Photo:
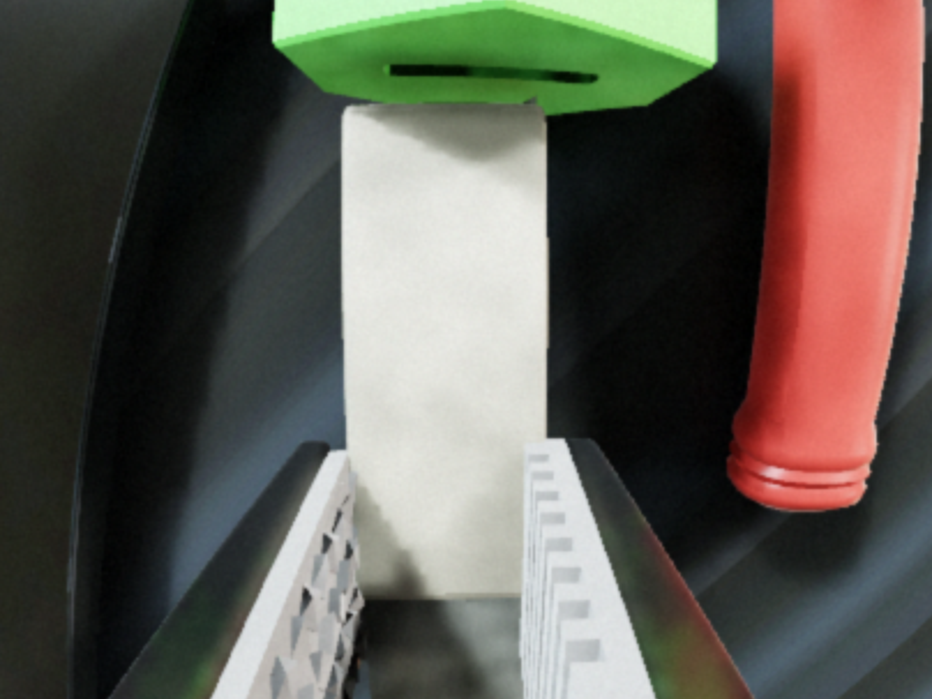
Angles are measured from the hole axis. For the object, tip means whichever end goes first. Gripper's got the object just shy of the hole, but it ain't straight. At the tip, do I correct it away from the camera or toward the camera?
Toward
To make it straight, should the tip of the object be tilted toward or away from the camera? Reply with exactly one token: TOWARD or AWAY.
TOWARD
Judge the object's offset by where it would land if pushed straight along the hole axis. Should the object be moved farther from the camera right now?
Yes
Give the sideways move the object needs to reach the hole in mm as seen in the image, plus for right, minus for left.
+4.3 mm
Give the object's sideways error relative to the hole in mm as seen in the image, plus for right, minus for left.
-4.3 mm
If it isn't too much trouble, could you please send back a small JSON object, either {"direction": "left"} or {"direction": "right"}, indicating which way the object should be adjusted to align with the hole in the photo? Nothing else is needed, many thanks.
{"direction": "right"}
